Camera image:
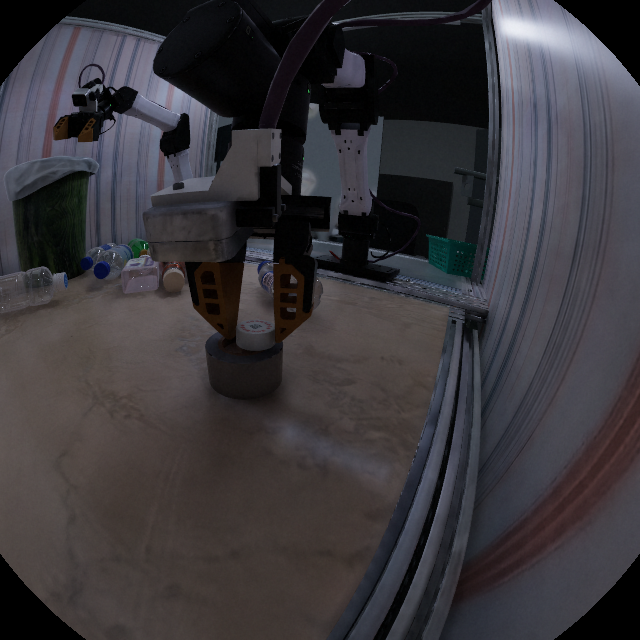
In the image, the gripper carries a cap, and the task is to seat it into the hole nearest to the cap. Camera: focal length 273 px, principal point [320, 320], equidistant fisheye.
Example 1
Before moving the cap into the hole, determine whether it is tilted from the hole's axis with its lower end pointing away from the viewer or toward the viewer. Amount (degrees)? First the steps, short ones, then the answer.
If it were straight, the cap would be seen about 63° from end-on
It's seen about 64° from end-on
Its rear end leans 64 - 63 = 1° away from the viewer, so its lower end points toward the viewer
=> 1° toward
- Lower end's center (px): [255, 341]
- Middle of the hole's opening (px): [244, 342]
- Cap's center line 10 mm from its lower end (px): [255, 329]
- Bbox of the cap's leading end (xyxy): [236, 333, 275, 351]
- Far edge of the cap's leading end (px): [255, 333]
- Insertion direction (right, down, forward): [-0.09, 0.92, 0.38]
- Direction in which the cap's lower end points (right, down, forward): [-0.08, 0.93, 0.35]
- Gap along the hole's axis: 0.5 mm
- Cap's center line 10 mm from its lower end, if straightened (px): [255, 329]
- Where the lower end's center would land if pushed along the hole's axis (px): [255, 342]
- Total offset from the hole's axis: 9.2 mm
